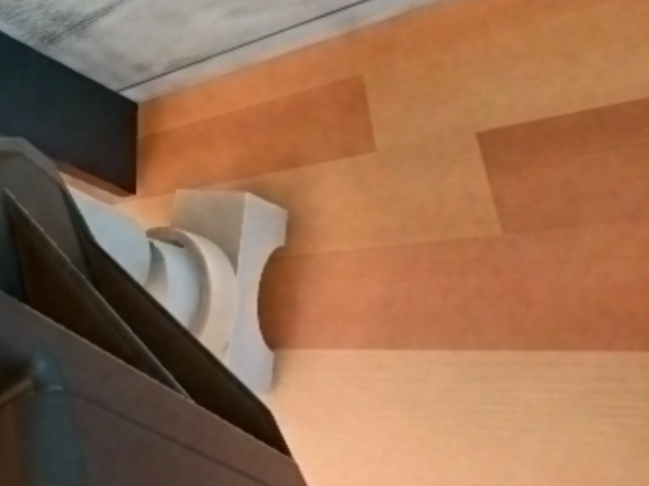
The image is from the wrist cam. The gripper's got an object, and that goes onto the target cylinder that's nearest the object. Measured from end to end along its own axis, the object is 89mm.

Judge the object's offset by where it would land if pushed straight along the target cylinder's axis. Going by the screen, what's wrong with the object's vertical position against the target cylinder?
It's high

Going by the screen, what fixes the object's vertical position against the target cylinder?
Bring it lower

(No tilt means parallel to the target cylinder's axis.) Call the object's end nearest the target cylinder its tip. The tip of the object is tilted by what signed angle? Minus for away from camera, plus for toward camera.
-15°

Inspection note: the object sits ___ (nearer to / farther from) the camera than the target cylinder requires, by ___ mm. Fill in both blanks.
Farther from, 6 mm
